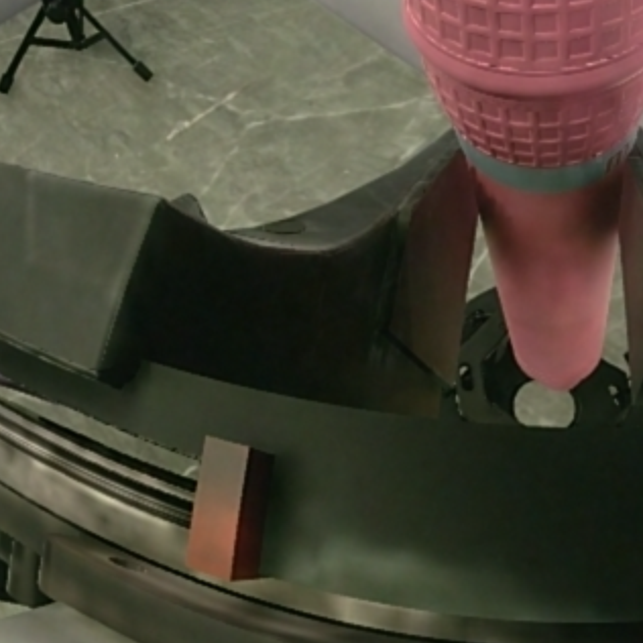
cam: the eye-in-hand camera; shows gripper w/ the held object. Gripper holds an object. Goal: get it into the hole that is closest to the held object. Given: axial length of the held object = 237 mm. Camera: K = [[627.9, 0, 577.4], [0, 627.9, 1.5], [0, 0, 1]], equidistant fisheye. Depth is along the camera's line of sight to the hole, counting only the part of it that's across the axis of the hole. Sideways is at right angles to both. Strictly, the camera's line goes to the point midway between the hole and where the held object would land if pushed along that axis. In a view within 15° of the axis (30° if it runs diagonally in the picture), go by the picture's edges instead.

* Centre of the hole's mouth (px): [545, 405]
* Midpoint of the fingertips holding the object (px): [550, 117]
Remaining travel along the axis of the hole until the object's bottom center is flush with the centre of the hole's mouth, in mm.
Can't tell exactly from this far: roughly 12 to 42 mm. A closer look would settle it.
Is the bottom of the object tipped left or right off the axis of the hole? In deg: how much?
10 deg right
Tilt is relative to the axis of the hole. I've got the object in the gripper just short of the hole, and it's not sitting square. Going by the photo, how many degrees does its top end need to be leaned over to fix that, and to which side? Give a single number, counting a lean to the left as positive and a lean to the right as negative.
-10°
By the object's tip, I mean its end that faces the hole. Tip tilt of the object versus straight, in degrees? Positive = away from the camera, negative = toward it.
+7°
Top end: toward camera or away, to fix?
away
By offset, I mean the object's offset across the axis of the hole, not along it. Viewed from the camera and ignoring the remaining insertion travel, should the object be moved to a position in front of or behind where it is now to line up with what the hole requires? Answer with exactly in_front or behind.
in_front
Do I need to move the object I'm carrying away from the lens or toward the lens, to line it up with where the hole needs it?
I need to move it toward the lens.
